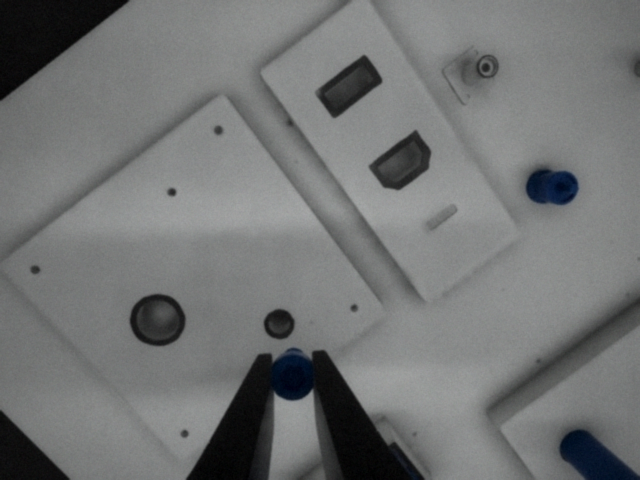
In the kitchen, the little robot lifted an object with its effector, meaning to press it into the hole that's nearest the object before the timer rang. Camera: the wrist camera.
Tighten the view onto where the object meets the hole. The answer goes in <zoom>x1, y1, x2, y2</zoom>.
<zoom>190, 270, 350, 430</zoom>
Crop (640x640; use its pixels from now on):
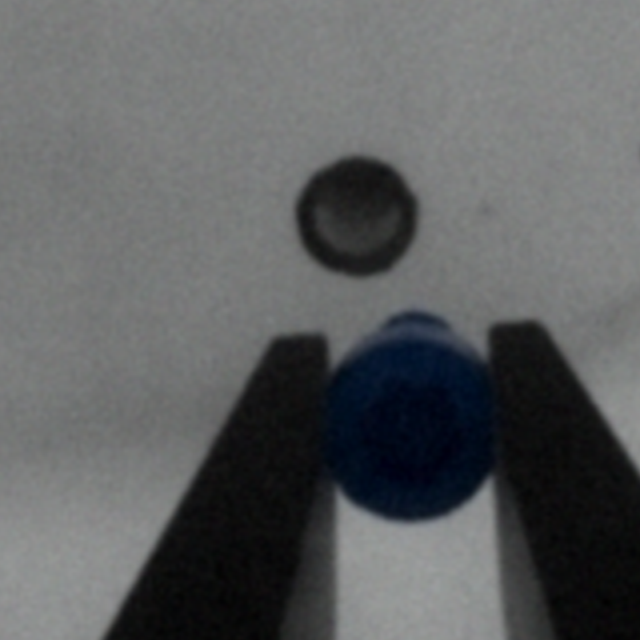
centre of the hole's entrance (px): [357, 217]
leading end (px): [413, 358]
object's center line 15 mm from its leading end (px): [413, 391]
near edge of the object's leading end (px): [413, 309]
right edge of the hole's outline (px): [399, 216]
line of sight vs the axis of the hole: 20°
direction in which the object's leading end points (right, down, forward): [-0.06, 0.09, 0.99]
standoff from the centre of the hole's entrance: 31 mm
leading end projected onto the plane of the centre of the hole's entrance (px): [407, 231]
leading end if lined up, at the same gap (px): [353, 341]
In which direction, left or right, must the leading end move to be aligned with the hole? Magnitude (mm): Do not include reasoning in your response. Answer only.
left, 5 mm
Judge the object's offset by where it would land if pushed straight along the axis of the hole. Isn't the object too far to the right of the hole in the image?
Yes
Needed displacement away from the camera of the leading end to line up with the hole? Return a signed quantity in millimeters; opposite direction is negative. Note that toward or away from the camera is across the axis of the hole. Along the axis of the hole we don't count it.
-2
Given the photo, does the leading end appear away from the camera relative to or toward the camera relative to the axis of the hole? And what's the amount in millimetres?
away, 2 mm
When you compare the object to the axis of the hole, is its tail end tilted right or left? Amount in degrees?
left, 1°
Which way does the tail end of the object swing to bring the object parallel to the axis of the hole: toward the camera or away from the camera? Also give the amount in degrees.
away, 14°
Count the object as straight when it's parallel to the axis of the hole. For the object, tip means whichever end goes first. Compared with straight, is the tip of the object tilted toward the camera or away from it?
The tip is tilted 14° away from the camera.
